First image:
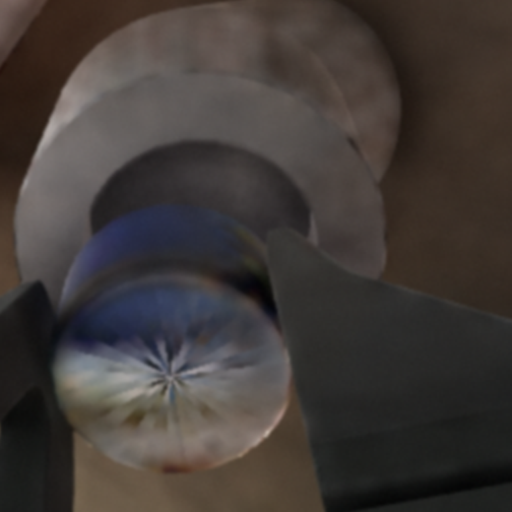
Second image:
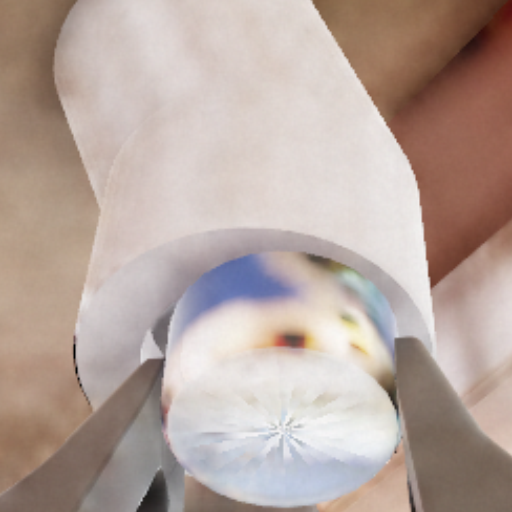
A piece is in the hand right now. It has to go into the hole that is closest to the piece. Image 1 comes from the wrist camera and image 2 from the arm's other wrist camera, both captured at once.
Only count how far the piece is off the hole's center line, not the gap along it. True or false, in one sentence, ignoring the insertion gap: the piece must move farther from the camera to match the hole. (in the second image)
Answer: True, it must move farther from the camera.

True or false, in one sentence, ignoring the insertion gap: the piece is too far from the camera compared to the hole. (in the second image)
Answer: False, it is not too far from the camera.

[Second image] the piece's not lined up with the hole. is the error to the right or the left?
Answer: to the right

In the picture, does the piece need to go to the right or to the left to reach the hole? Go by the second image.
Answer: It needs to go to the left.
